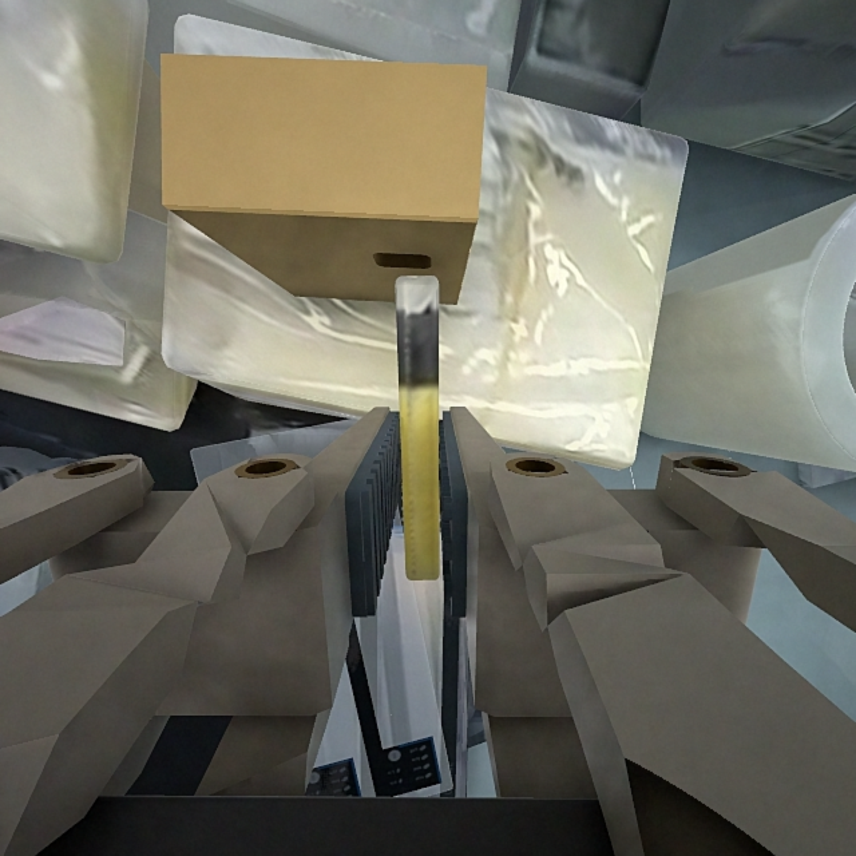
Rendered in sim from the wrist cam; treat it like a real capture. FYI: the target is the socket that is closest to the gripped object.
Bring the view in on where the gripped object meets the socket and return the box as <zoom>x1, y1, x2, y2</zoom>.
<zoom>280, 190, 520, 430</zoom>
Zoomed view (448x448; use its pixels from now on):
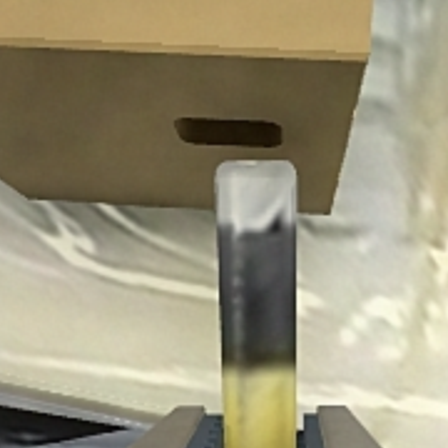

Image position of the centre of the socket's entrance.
[229, 133]

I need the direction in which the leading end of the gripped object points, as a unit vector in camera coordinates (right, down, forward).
[-0.01, -0.95, -0.32]

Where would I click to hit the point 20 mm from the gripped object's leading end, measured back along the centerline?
[259, 323]

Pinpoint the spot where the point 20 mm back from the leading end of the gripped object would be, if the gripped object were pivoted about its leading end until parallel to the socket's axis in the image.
[248, 325]

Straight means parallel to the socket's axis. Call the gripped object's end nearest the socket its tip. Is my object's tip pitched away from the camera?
No.

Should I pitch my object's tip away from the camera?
Yes.

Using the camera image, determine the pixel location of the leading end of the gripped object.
[256, 161]

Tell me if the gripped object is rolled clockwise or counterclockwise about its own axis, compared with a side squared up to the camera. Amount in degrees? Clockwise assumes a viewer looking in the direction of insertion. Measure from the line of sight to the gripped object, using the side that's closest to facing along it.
1.9 degrees counterclockwise

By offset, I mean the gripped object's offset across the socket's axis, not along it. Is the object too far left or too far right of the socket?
right

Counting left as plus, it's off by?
-3 mm

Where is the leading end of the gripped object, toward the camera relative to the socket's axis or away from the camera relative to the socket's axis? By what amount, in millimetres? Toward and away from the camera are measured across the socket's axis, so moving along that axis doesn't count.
1 mm toward

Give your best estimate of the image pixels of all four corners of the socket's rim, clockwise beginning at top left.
[170, 116], [281, 121], [282, 148], [182, 143]

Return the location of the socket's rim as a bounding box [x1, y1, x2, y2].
[170, 116, 282, 148]

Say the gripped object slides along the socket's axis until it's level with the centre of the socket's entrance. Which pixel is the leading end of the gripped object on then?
[257, 132]

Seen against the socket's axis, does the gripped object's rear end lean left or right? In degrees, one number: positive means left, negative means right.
-4.2

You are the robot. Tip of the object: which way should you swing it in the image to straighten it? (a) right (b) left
a
